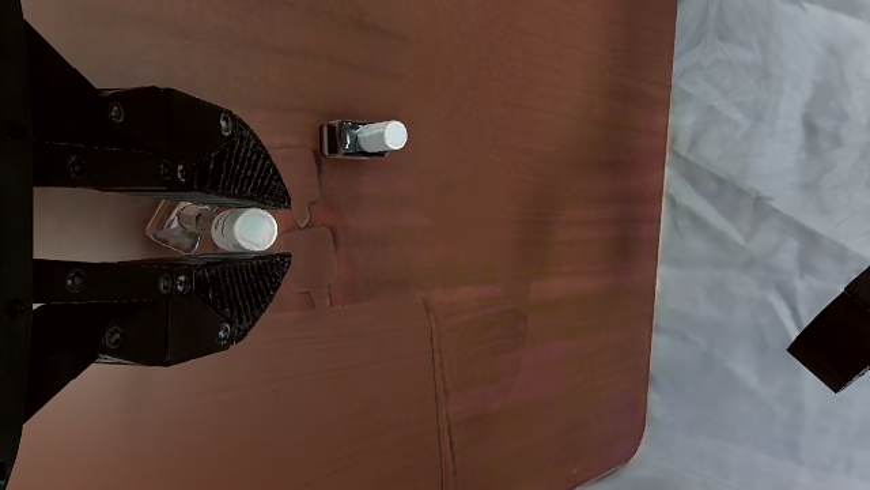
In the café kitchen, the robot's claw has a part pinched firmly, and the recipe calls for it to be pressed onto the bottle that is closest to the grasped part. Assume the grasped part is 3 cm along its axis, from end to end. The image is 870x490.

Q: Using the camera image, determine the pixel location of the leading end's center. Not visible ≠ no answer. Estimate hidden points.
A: [232, 230]
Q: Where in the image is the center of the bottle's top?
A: [205, 220]
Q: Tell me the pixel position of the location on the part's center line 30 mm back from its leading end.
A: [256, 230]
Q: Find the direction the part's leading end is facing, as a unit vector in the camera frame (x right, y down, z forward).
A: [-0.60, -0.02, 0.80]
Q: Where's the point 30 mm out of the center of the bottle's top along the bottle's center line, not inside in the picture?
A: [223, 225]
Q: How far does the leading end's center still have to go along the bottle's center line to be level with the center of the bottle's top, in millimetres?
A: Hard to tell from nearly end-on: roughly 18 to 44 mm. A side view would help.
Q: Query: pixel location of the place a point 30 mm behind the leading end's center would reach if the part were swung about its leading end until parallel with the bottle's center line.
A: [256, 237]
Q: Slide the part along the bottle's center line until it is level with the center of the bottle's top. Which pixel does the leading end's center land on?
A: [210, 224]
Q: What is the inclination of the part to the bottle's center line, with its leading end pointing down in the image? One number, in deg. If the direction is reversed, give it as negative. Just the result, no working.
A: +4.8
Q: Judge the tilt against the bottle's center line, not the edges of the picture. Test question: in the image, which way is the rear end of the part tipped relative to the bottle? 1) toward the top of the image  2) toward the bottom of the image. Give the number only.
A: 1
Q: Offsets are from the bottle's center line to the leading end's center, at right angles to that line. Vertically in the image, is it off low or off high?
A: Low
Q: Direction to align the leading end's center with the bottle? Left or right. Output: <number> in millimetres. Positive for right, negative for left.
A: -2
